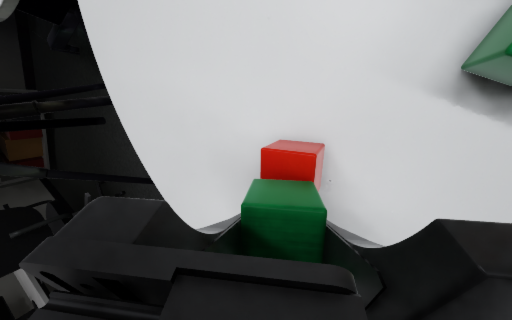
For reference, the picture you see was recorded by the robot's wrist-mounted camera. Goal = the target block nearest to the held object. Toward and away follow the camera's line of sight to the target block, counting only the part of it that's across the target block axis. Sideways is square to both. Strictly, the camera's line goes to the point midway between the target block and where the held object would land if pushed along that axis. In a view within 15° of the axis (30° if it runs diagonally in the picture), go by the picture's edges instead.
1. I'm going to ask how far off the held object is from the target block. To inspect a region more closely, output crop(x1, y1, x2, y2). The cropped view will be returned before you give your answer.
crop(190, 100, 370, 280)
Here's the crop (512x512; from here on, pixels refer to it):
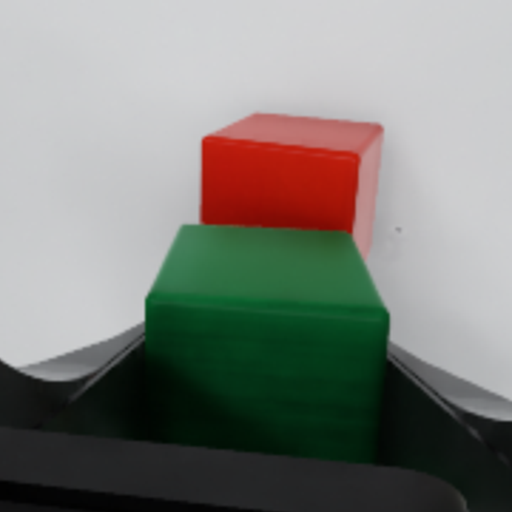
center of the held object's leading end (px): (260, 304)
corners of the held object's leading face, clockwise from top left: (179, 221), (352, 230), (340, 384), (178, 370)
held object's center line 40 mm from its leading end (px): (260, 384)
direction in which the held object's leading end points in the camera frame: [0.13, -0.21, 0.97]
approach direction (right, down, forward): [0.47, -0.25, 0.85]
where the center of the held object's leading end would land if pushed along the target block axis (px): (273, 287)
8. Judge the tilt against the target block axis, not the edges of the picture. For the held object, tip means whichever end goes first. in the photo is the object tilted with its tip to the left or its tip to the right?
left
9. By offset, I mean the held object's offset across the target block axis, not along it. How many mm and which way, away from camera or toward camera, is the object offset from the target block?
16.5 mm away from the camera.
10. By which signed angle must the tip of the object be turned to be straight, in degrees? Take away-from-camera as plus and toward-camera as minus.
-15°
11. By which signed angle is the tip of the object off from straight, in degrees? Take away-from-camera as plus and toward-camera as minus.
+15°
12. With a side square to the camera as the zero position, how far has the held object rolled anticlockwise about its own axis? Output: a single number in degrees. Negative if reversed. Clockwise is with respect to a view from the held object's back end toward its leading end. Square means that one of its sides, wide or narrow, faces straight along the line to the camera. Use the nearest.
-2
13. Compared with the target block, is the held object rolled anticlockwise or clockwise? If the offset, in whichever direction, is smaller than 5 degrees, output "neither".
neither
